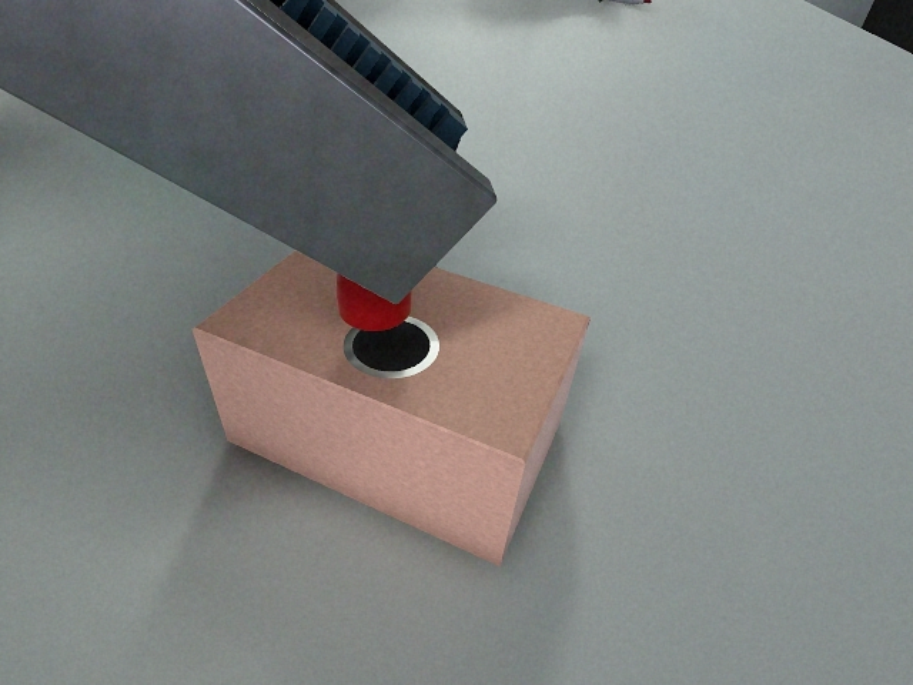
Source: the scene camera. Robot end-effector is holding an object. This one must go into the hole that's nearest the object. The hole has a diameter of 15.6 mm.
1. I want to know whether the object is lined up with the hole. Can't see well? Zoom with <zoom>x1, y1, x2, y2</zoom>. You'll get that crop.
<zoom>250, 210, 450, 410</zoom>
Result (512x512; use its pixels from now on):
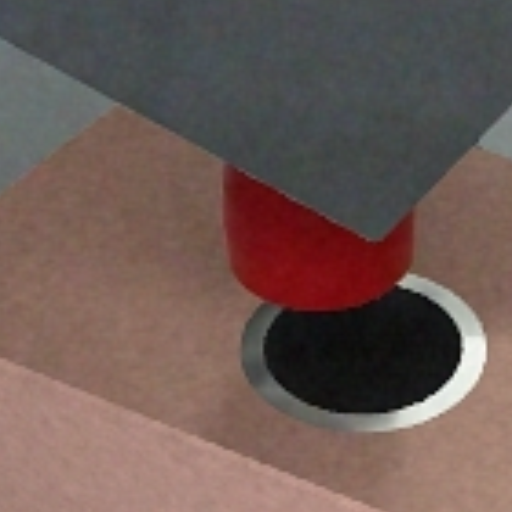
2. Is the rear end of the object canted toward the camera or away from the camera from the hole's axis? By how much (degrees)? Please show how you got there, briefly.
If it were straight, the object would be seen about 52° from end-on
It's seen about 51° from end-on
Its rear end leans 52 - 51 = 1° toward the camera, so its lower end points away from the camera
Final answer: Toward, 1°
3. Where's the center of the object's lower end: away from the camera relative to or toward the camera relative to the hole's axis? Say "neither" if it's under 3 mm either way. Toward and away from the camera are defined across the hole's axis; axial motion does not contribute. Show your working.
Lower end at (322, 250), hole at (364, 344)
Gap along the axis ≈ 8.0 mm
Pushed straight in, it lands at (324, 330)
Its miss has a component of 15.8 px away from the camera
Scale that way ≈ 8.44 px/mm
Offset = 15.8 / 8.44 = 1.9 mm
Final answer: neither
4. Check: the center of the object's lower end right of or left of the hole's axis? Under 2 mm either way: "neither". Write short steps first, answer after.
Lower end at (322, 250), hole at (364, 344)
Gap along the axis ≈ 8.0 mm
Pushed straight in, it lands at (324, 330)
Its miss has a component of 38.8 px left
Scale that way ≈ 12.76 px/mm
Offset = 38.8 / 12.76 = 3.0 mm
Final answer: Left
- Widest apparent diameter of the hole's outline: 200 px
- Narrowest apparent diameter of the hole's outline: 133 px
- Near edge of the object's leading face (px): (322, 313)
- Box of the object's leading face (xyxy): [226, 193, 415, 313]
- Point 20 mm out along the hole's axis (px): (361, 131)
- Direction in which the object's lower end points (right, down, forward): [-0.05, 0.73, 0.68]
